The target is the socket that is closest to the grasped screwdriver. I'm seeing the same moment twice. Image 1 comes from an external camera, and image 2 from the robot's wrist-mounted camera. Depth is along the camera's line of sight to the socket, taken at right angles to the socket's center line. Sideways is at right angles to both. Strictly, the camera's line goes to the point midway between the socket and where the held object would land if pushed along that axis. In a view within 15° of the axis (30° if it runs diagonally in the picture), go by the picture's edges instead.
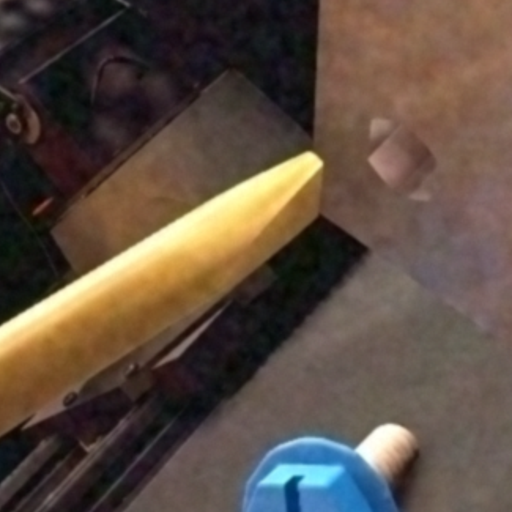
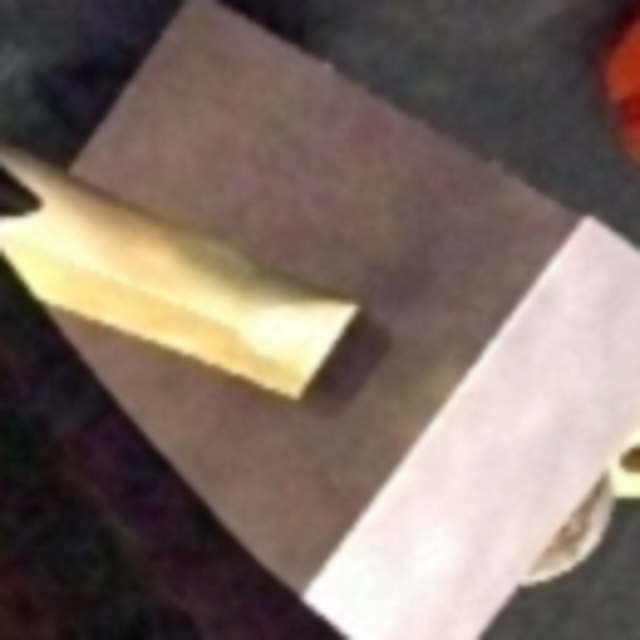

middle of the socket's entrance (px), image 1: (401, 160)
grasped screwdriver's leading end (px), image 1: (316, 182)
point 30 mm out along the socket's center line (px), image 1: (267, 302)
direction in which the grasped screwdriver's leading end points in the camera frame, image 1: [0.78, -0.39, 0.49]
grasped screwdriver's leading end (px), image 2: (319, 345)
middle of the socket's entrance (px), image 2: (335, 356)
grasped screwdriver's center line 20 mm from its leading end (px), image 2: (208, 299)
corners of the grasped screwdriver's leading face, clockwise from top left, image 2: (340, 288), (363, 305), (298, 402), (276, 384)
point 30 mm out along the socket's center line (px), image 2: (151, 250)
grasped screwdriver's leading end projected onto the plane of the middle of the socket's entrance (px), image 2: (381, 381)
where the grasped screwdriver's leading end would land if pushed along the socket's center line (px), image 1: (359, 138)
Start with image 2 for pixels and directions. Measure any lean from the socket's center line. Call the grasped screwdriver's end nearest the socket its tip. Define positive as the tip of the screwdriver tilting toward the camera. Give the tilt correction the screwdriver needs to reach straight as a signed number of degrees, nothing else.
11.3
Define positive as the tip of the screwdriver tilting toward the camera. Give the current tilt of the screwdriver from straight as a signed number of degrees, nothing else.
-11.3
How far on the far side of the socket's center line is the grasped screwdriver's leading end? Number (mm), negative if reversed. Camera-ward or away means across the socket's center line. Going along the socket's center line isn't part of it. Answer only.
-7.6
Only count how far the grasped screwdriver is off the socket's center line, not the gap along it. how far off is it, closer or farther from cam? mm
closer, 7.6 mm
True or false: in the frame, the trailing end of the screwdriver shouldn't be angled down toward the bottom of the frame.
True
